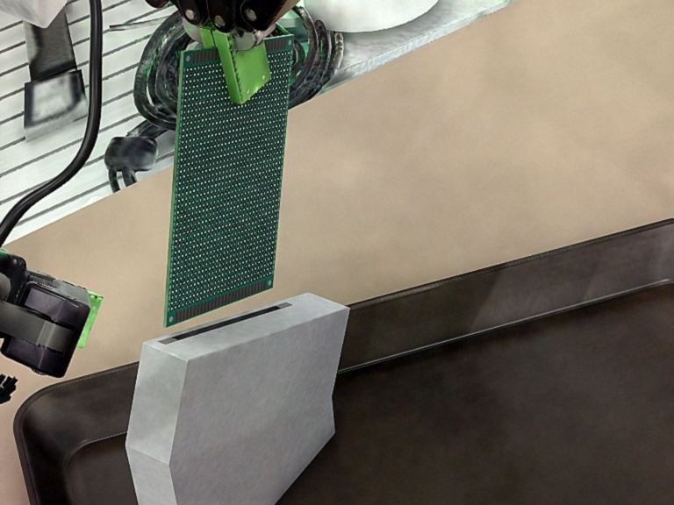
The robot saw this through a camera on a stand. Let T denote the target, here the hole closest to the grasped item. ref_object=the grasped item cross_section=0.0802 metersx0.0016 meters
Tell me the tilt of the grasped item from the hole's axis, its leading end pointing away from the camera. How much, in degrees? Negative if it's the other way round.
+1.2

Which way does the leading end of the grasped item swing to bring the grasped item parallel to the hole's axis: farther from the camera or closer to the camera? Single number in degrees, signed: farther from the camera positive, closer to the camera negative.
-1.2

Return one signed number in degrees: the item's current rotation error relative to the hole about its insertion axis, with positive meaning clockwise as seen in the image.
1.6

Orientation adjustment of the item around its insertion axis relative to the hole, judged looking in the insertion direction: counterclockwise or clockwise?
counterclockwise

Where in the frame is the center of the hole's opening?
[229, 322]

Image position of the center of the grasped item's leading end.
[220, 306]

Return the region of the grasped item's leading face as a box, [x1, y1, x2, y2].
[162, 287, 272, 328]

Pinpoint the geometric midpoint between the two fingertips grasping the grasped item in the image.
[244, 89]

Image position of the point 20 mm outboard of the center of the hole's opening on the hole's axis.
[237, 280]

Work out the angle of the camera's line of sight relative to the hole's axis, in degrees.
71.4°

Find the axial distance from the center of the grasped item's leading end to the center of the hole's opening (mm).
5.0 mm

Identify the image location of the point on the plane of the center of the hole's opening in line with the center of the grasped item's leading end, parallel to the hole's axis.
[218, 317]

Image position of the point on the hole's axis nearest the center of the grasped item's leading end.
[231, 311]
